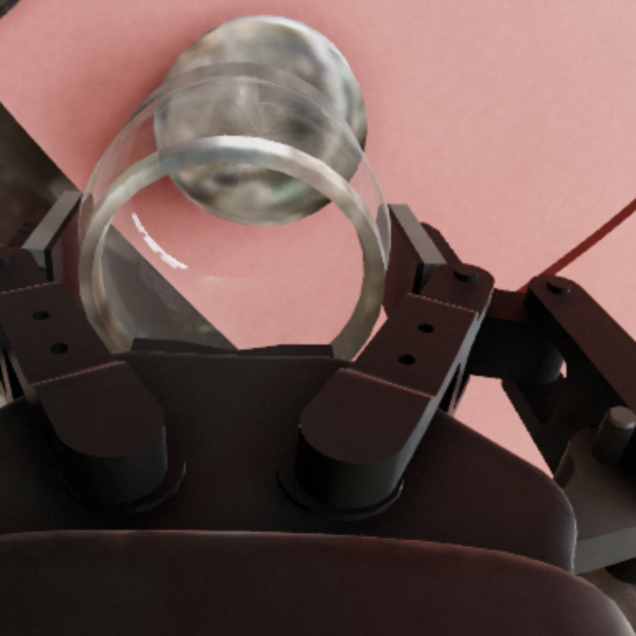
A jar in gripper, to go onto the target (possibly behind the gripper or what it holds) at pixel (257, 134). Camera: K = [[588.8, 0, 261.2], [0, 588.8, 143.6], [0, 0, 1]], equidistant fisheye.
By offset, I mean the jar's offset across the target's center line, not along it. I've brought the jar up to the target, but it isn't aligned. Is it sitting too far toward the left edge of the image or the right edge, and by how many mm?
The left edge, 3.0 mm
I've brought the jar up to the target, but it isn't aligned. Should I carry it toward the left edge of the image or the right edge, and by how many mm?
The right edge, 3.0 mm
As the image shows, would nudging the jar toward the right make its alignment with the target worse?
No
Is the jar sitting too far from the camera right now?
Yes
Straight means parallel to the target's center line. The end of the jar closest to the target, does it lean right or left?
It leans left.
